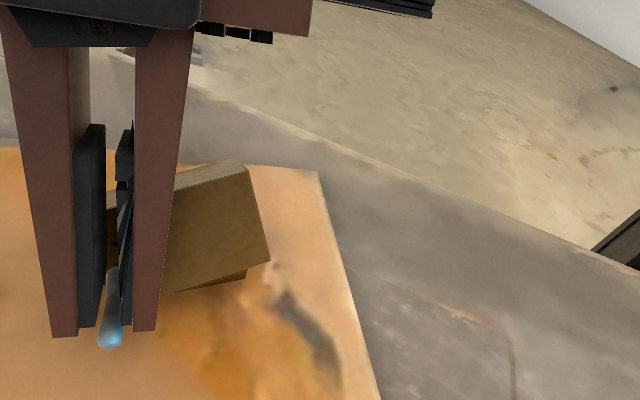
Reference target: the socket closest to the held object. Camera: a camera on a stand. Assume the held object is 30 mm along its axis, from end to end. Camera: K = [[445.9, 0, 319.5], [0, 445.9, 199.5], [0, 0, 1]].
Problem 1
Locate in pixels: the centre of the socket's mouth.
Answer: (117, 252)

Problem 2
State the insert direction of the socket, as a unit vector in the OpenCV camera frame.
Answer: [-0.34, -0.26, 0.90]

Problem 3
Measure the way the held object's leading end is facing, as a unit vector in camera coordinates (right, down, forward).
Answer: [-0.35, -0.34, 0.87]

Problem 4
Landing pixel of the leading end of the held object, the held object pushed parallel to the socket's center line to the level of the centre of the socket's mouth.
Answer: (116, 270)

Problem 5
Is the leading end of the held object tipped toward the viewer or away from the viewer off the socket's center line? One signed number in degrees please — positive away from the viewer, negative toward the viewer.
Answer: -4

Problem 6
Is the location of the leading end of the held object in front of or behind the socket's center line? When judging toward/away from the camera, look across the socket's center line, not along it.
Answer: Behind

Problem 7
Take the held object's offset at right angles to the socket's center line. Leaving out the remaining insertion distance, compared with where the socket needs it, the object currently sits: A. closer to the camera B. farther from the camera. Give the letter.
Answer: B
